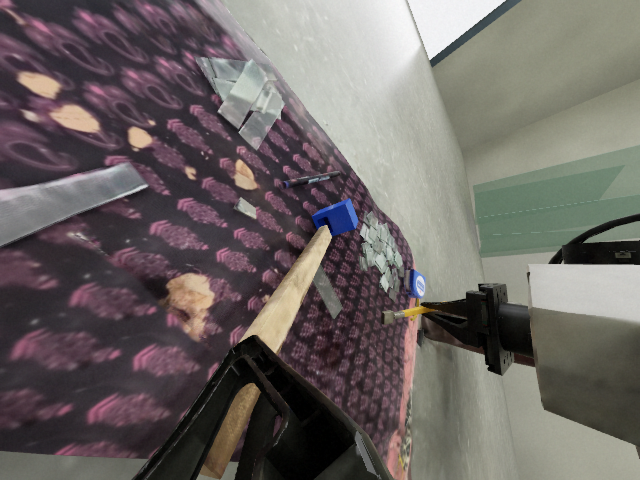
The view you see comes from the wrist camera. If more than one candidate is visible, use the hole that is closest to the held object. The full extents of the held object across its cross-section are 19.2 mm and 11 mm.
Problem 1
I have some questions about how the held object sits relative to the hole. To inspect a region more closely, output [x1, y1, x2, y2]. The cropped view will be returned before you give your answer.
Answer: [280, 180, 380, 280]
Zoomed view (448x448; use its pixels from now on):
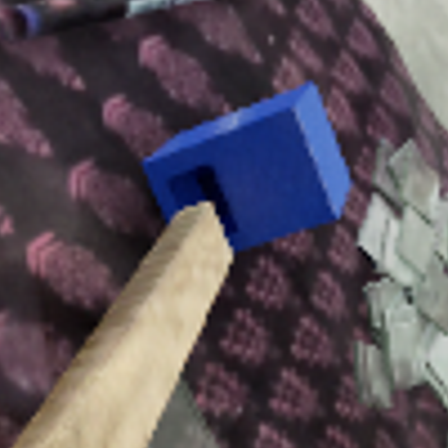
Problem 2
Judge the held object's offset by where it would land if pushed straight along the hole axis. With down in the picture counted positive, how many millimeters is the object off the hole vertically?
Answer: 3.0 mm
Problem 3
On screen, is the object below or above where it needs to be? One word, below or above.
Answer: below
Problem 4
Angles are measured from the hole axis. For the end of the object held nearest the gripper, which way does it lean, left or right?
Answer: right
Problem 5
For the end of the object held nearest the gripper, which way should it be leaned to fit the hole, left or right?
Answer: left
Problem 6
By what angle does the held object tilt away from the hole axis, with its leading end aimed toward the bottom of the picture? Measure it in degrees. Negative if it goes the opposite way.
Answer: -2
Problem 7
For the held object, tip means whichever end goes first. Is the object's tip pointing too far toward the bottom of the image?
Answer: No
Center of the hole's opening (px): [202, 205]
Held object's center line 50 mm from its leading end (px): [164, 306]
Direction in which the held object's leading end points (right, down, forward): [0.23, -0.39, 0.89]
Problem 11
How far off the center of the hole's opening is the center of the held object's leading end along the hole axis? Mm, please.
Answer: Unclear from this far: roughly 14 to 42 mm. A closer look would help.
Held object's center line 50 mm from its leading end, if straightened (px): [156, 300]
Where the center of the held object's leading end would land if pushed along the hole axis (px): [219, 215]
